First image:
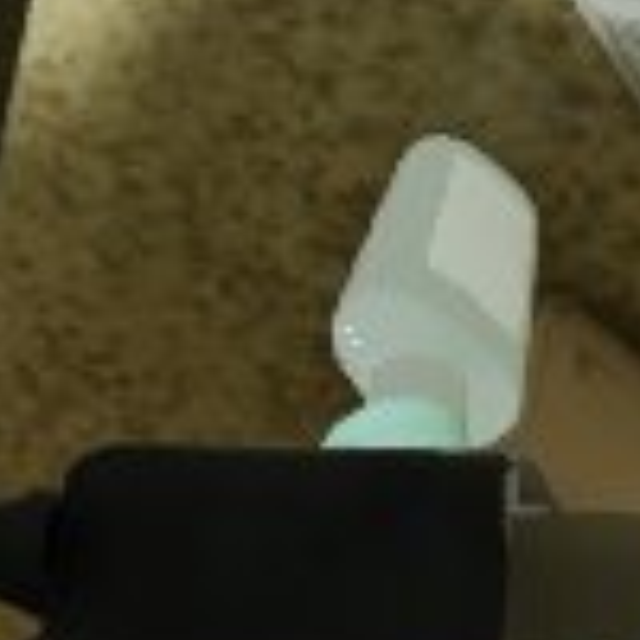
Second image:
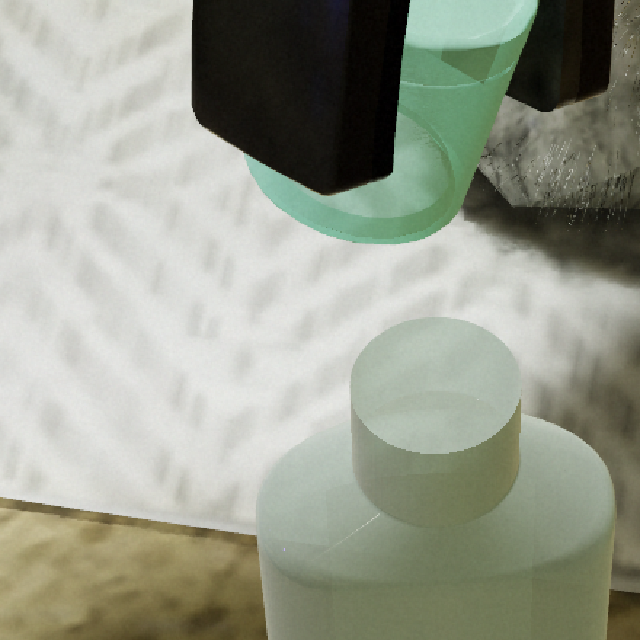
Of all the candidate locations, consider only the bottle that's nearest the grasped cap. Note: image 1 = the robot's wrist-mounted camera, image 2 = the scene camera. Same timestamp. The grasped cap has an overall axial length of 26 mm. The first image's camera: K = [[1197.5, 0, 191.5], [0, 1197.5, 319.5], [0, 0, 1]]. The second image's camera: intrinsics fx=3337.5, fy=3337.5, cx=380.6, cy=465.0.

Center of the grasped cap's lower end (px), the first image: (393, 460)
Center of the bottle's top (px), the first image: (408, 437)
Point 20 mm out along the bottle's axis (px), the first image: (389, 510)
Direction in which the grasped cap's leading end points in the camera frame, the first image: [0.00, -0.57, 0.82]
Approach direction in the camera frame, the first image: [0.29, -0.48, 0.83]
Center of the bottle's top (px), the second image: (435, 384)
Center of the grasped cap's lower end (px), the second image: (354, 166)
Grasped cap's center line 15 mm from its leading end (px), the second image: (394, 52)
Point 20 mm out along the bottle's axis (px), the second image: (433, 260)
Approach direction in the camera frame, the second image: [0.02, 0.58, 0.81]
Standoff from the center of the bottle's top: 23.2 mm
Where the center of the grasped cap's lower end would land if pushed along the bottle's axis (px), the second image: (361, 313)
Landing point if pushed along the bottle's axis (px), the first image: (415, 378)
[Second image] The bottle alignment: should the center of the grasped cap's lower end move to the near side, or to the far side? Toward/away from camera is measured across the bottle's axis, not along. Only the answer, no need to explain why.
Near side
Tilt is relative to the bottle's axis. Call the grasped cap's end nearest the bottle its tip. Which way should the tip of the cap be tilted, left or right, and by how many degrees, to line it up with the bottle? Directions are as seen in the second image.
Right, 16 degrees
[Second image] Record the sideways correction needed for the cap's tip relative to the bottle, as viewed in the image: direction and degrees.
Right, 16°
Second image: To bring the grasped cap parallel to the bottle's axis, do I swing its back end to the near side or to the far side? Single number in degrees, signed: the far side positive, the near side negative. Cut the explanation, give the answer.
-7
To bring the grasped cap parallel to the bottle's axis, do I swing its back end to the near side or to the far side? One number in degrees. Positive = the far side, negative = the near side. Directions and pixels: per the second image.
-7
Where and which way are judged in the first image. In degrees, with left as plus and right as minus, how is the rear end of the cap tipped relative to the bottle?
-18°
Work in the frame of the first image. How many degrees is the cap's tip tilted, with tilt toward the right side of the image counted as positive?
-18°
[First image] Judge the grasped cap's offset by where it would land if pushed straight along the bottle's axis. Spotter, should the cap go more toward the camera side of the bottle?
No
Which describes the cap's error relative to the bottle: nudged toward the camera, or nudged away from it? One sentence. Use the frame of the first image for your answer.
It's nudged toward the camera.
